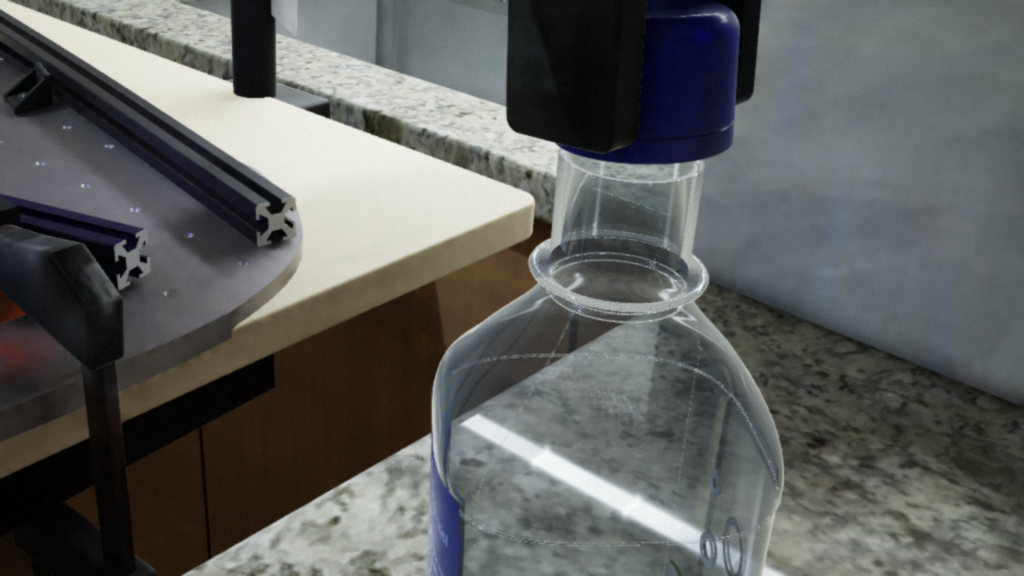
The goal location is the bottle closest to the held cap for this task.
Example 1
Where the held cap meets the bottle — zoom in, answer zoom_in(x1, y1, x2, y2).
zoom_in(490, 0, 760, 270)
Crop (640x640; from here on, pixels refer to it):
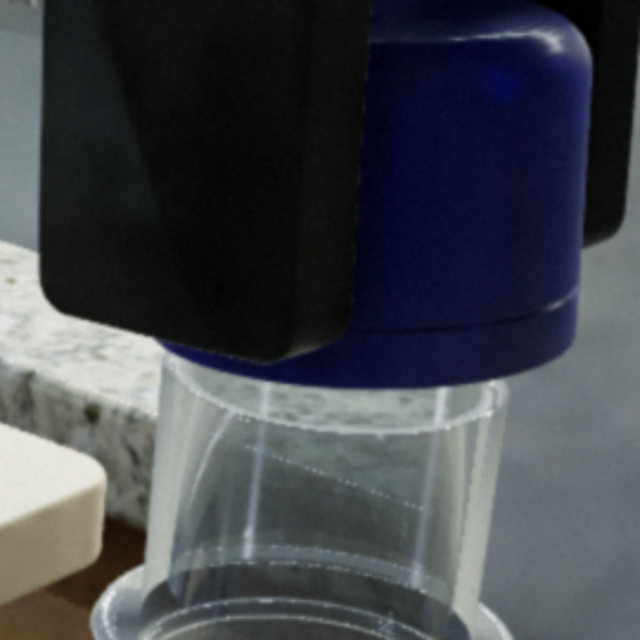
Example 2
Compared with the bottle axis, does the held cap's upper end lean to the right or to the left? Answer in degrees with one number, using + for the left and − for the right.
4
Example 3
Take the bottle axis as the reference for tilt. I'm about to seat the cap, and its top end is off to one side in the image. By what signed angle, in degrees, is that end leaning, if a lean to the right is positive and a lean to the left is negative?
-4°
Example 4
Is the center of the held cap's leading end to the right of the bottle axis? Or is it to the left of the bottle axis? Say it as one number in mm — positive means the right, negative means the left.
1
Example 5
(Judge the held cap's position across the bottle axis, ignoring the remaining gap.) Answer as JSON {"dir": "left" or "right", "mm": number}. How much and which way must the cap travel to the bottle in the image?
{"dir": "left", "mm": 1}
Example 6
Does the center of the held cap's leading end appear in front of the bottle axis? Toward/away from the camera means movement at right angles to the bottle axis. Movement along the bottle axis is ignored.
yes
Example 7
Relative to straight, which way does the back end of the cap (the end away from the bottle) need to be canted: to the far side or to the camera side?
Camera side
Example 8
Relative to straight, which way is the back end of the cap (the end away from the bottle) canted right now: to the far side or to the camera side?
Far side
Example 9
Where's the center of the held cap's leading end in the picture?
(358, 328)
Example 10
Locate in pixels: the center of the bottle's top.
(334, 375)
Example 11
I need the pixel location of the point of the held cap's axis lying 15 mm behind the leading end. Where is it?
(368, 118)
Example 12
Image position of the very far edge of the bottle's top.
(341, 321)
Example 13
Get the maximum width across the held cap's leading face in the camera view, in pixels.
430
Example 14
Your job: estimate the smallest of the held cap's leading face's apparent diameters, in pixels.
117
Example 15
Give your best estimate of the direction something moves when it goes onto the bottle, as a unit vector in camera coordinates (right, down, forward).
[-0.06, 0.89, 0.44]
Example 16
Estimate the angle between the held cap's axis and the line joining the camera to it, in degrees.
74
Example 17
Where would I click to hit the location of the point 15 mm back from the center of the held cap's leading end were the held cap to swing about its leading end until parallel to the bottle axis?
(383, 121)
